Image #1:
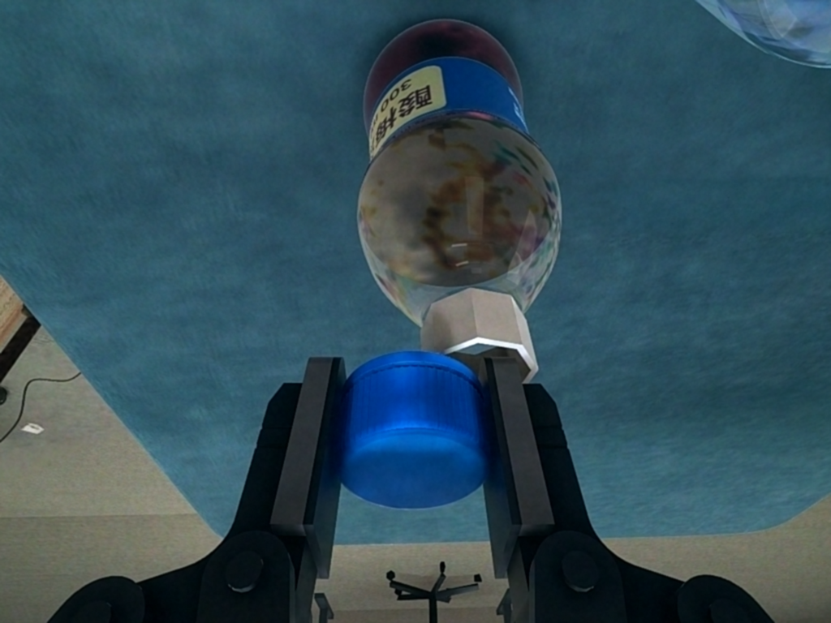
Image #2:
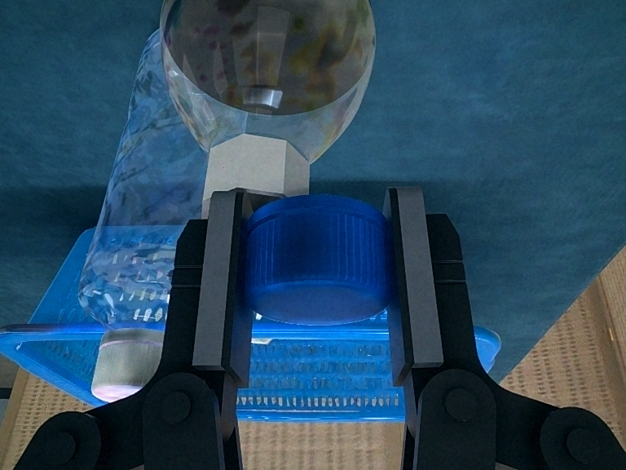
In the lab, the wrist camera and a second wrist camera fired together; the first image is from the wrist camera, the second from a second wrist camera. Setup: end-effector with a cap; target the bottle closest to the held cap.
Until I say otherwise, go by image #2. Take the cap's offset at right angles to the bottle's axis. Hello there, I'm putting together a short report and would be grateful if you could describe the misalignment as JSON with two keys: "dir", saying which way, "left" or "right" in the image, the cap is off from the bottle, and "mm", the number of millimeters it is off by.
{"dir": "right", "mm": 14.4}

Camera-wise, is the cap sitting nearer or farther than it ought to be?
nearer

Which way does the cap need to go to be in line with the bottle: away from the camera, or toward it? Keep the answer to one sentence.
It needs to go away from the camera.

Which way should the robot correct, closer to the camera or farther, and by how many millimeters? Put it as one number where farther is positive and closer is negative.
+4.5 mm

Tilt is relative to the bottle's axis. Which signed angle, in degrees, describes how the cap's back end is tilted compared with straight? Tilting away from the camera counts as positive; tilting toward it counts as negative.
+5°

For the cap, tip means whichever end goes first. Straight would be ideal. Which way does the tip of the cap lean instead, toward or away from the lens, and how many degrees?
Toward the lens, 5°
